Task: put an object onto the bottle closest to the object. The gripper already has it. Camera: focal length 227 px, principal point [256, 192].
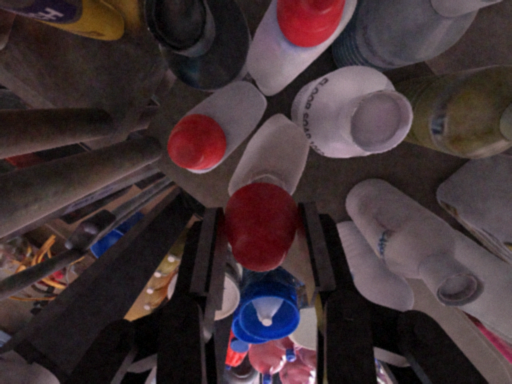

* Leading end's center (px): [261, 216]
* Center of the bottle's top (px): [265, 194]
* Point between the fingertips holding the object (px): [261, 226]
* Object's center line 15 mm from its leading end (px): [260, 232]
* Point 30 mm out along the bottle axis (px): [265, 216]
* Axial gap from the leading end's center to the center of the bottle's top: 40 mm
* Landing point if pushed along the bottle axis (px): [263, 187]

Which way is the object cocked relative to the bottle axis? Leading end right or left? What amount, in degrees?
0.3° left

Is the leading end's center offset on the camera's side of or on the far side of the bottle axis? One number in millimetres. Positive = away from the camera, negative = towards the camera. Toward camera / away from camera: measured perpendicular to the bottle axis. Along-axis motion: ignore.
-5

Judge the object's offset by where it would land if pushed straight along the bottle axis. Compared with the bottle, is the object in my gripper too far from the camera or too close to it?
It's too close to the camera.
